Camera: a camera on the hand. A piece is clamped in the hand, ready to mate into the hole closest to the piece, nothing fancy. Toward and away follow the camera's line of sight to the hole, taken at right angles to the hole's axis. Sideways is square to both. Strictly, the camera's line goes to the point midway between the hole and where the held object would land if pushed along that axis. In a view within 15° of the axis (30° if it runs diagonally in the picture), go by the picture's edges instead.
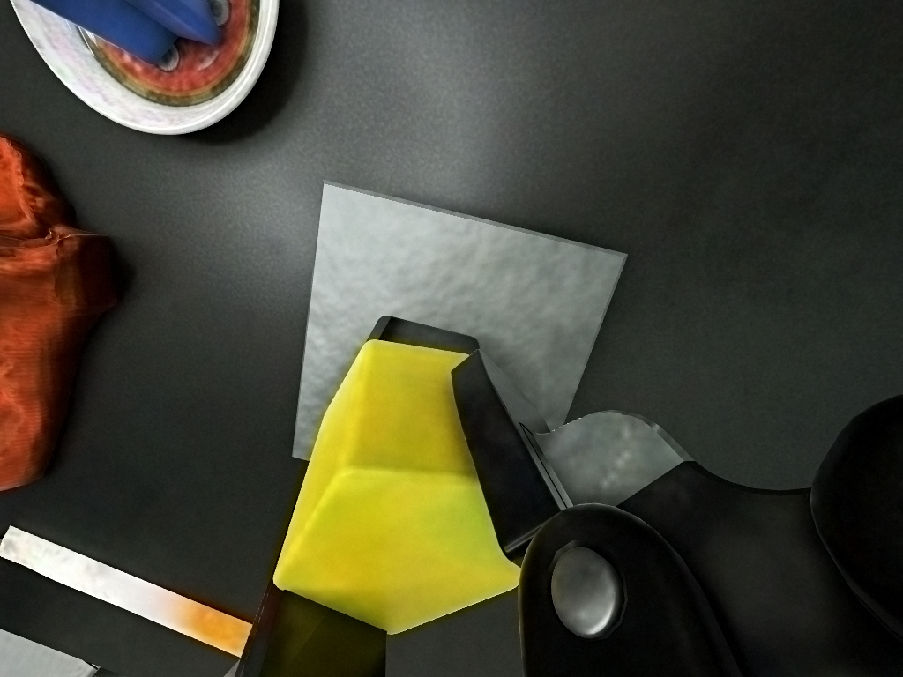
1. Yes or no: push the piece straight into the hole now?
No. Tilt the piece's tail end 15 degrees to the left and 3 degrees nearer to the camera, pivoting on its leading end. Then guide it straight in.
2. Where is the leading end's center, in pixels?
x=408, y=406
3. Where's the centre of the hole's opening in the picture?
x=416, y=387
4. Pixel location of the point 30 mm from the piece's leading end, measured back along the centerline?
x=412, y=507
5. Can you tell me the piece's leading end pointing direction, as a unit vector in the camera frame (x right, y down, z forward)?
[-0.13, -0.43, 0.89]
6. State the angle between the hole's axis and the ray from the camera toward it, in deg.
27 degrees
